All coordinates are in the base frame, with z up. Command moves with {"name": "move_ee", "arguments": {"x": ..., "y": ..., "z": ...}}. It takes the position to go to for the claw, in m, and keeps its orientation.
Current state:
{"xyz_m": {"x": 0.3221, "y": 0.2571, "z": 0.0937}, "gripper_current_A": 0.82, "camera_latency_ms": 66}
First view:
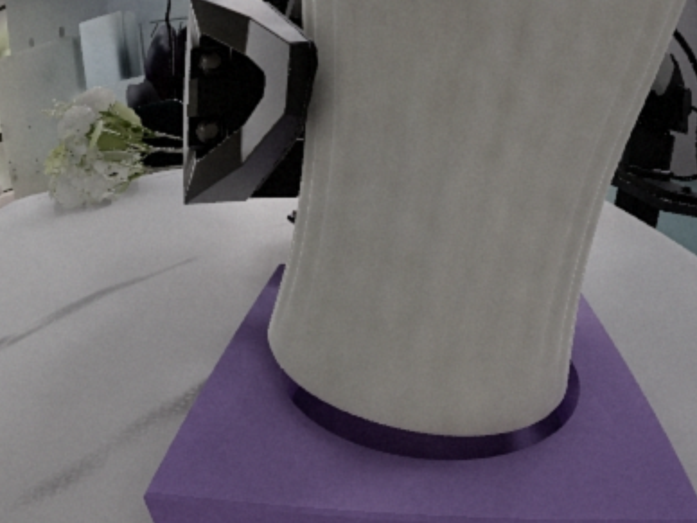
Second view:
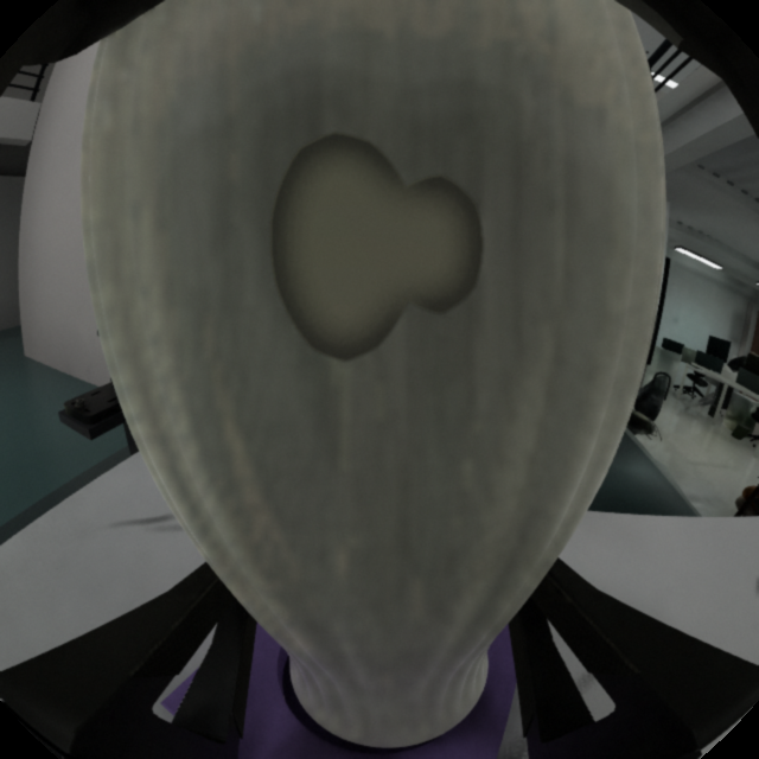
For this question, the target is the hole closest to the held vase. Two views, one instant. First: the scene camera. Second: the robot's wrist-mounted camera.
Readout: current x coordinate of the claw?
0.3221 m
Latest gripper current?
0.82 A
